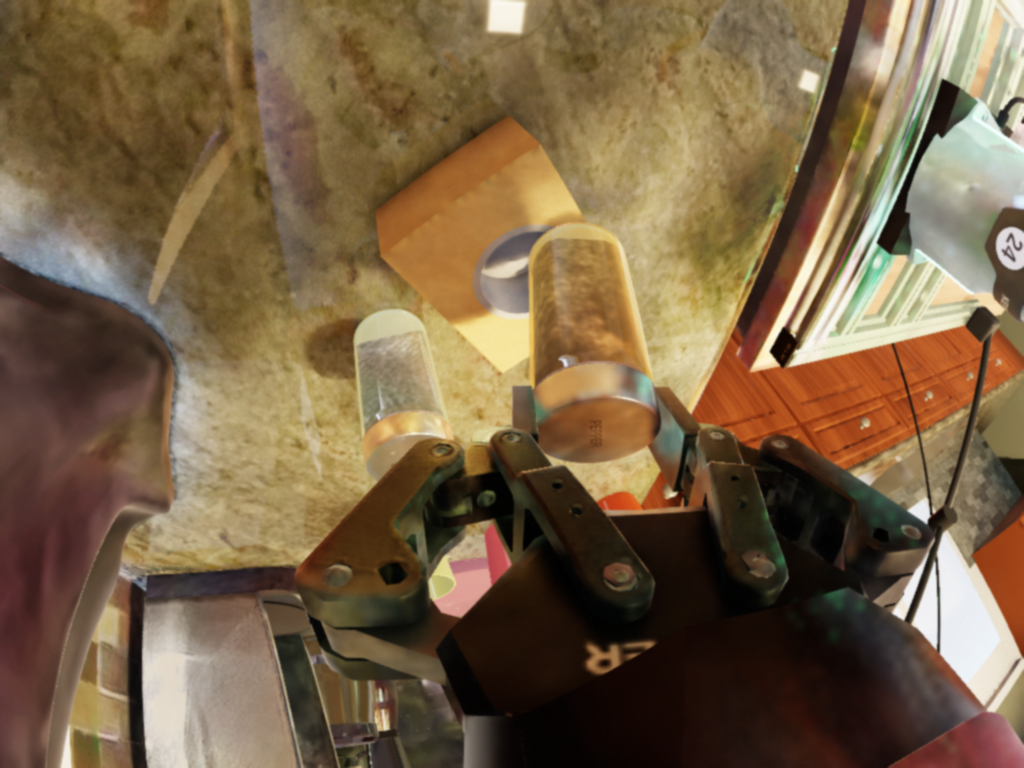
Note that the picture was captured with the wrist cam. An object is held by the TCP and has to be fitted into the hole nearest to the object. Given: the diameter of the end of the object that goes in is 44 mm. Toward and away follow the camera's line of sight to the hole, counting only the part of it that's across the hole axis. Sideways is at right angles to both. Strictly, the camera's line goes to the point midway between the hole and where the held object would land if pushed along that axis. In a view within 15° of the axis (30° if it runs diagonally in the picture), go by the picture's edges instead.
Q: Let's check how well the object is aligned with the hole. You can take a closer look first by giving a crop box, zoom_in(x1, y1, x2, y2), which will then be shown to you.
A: zoom_in(420, 130, 820, 530)
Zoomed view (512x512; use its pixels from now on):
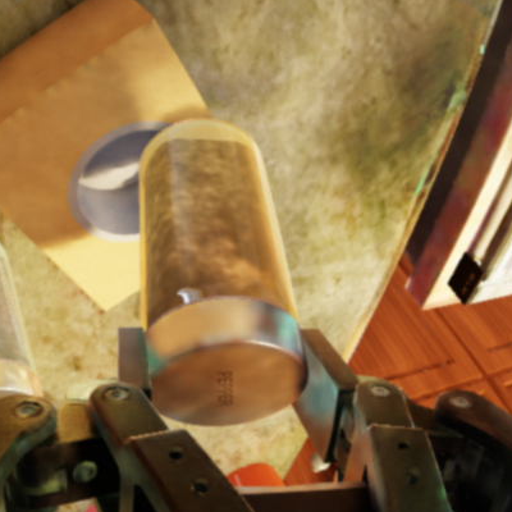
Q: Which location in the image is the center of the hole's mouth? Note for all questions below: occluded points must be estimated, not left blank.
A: x=139, y=185
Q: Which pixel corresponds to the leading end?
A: x=200, y=165
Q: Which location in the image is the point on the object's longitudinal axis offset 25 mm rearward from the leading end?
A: x=206, y=212
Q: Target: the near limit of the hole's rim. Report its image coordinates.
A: x=108, y=142
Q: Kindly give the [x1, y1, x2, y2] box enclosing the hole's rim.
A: [77, 130, 197, 235]
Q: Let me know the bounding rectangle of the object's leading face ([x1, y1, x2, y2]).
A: [141, 116, 260, 209]
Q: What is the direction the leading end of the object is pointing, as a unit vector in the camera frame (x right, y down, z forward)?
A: [0.02, -0.80, 0.60]
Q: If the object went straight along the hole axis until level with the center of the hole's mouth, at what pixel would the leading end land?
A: x=193, y=155
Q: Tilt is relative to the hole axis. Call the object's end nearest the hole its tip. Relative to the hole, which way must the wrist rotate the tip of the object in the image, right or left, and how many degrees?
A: Left, 18 degrees
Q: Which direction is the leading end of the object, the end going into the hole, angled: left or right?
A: right
